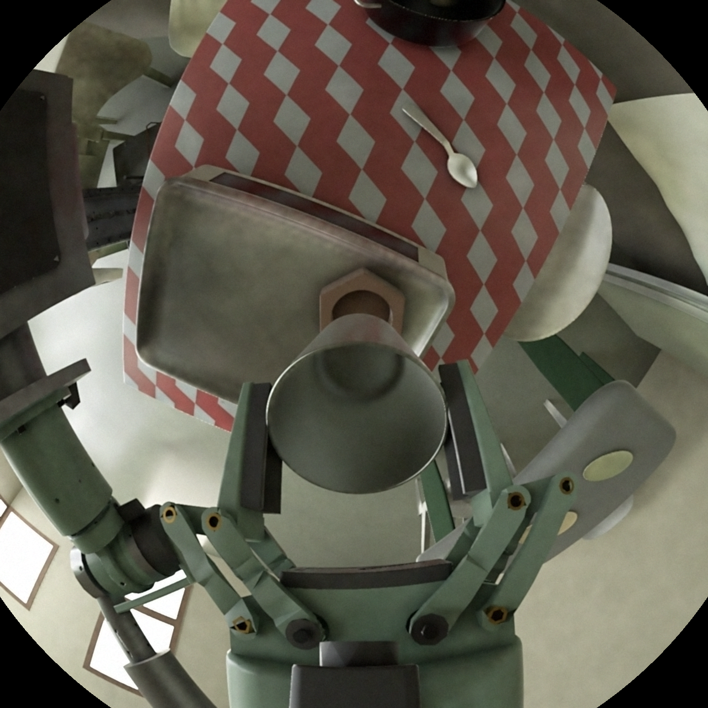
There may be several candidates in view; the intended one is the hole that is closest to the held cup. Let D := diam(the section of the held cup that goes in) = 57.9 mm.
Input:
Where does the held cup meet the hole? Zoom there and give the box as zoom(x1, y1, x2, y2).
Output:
zoom(190, 160, 550, 520)
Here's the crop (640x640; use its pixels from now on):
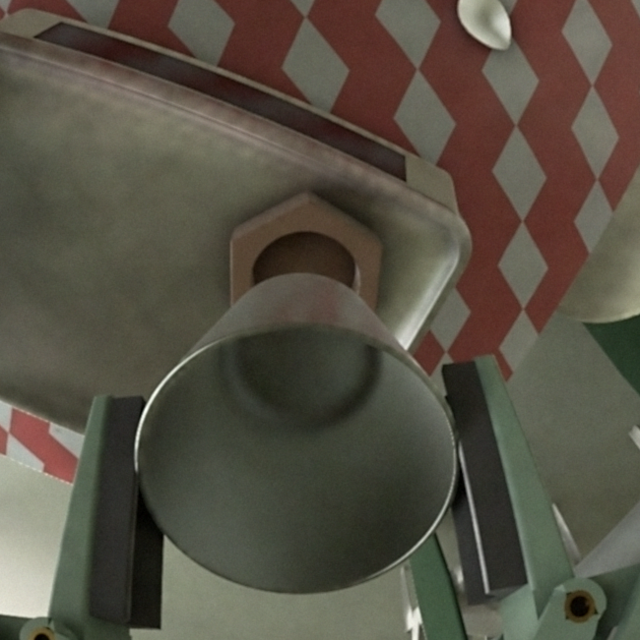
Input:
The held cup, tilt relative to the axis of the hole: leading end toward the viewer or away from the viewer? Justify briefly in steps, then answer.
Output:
If it were straight, the held cup would be seen about 29° from end-on
It's seen about 21° from end-on
Its back end leans 29 - 21 = 8° toward the viewer, so its leading end points away from the viewer
Answer: Away
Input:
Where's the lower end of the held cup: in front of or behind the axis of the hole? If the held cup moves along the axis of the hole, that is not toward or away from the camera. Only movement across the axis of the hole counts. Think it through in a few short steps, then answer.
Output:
Leading end at (300, 352), hole at (305, 284)
Gap along the axis ≈ 112.3 mm
Pushed straight in, it lands at (297, 248)
Its miss has a component of 35.8 px toward the viewer
Scale that way ≈ 1.76 px/mm
Offset = 35.8 / 1.76 = 20.3 mm
Answer: In front
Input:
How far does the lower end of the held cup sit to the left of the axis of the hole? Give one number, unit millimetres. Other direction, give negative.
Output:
3.2
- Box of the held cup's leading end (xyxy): [219, 272, 381, 424]
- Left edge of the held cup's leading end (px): (220, 355)
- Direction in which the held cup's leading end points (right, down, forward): [0.03, -0.34, 0.94]
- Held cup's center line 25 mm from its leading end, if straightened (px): (302, 394)
